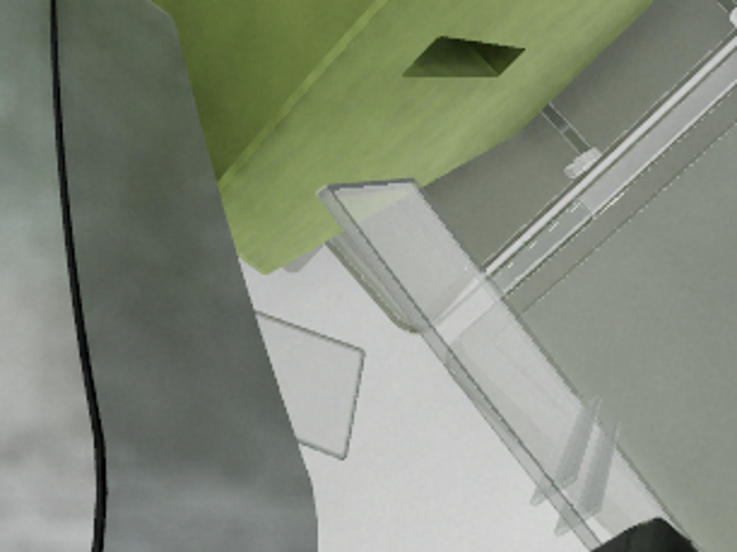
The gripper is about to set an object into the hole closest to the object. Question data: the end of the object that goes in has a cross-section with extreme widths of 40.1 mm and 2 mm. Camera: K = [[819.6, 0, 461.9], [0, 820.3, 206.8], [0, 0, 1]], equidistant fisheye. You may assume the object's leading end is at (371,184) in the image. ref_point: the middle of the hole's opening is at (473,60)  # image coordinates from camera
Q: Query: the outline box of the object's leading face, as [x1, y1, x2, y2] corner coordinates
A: [314, 177, 414, 193]
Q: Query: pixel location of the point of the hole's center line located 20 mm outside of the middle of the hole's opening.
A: (565,159)
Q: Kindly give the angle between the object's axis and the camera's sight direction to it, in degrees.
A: 79°
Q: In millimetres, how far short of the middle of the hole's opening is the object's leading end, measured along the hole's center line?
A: 1.8 mm
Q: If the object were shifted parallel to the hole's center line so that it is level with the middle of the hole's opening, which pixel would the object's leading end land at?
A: (364,175)
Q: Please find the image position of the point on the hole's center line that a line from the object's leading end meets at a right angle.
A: (482,69)
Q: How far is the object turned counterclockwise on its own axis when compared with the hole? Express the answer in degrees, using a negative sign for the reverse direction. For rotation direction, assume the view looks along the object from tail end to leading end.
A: -6
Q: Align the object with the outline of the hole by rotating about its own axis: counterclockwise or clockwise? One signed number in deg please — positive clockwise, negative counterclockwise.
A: -6
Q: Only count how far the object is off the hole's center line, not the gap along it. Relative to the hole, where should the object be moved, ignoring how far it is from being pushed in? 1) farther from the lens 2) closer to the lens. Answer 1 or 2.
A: 2
